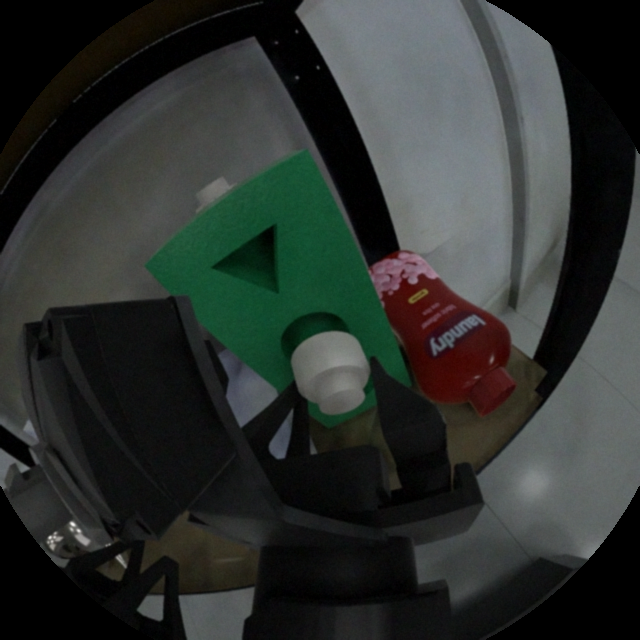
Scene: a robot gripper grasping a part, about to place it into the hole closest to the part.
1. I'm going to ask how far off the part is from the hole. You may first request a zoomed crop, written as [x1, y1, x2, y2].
[240, 250, 400, 410]
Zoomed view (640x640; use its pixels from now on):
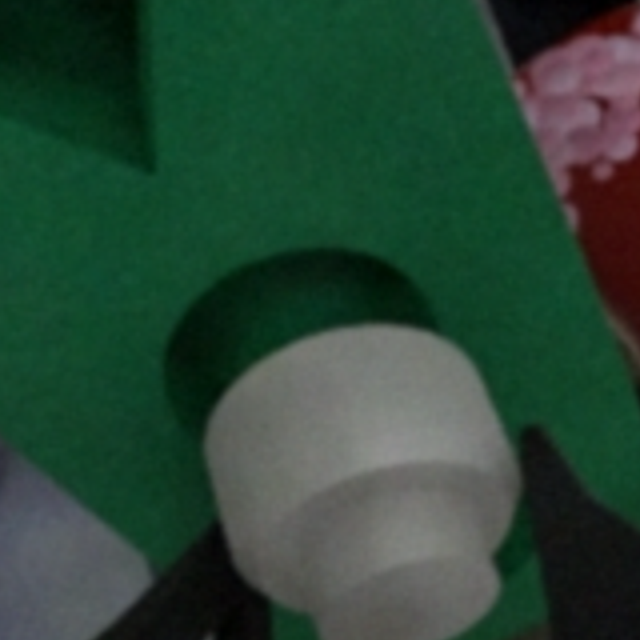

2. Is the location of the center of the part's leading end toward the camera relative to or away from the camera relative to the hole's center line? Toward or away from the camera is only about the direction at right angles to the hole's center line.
Away

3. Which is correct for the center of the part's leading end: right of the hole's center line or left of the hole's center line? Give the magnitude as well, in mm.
Right, 3 mm

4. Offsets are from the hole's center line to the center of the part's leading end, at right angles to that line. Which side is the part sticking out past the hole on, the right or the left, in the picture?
right

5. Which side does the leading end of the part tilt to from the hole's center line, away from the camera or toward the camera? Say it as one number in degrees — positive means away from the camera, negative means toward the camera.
-3.7

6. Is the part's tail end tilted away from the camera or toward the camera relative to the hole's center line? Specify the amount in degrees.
Away, 3.7°

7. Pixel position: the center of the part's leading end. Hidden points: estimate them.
[347, 432]

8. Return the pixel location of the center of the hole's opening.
[304, 367]

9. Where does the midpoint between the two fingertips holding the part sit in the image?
[385, 501]

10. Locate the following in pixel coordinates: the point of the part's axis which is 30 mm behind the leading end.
[402, 592]

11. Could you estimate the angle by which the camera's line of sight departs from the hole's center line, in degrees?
44.5°

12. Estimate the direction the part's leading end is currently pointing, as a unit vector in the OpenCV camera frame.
[-0.24, -0.65, 0.72]

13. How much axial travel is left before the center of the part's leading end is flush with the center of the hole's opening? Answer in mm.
12 mm

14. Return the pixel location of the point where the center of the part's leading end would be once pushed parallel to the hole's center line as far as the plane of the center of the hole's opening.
[328, 381]
